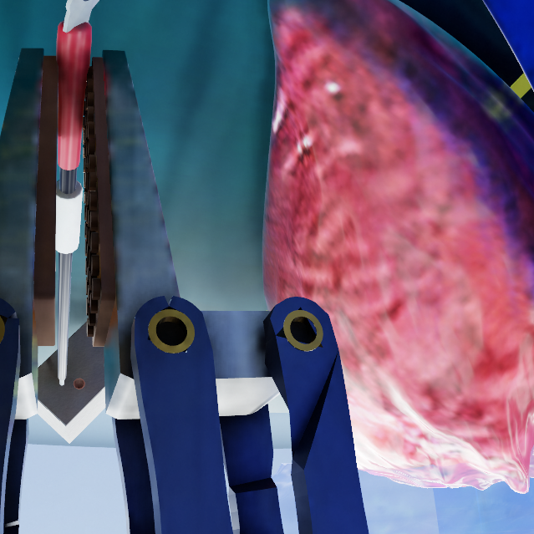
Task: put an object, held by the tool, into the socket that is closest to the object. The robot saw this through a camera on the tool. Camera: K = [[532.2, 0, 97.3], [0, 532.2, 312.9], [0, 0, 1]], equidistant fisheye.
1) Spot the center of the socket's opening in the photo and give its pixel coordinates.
(79, 383)
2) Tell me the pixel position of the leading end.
(61, 383)
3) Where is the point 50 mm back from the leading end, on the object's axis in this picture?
(62, 341)
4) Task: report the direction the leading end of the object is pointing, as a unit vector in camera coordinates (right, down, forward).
[-0.07, 0.45, 0.89]
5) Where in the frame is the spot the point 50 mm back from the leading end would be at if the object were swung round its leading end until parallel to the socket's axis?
(54, 341)
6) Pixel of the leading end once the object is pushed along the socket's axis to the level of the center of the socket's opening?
(62, 384)
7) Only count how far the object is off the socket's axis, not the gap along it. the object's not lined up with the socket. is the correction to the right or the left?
to the right
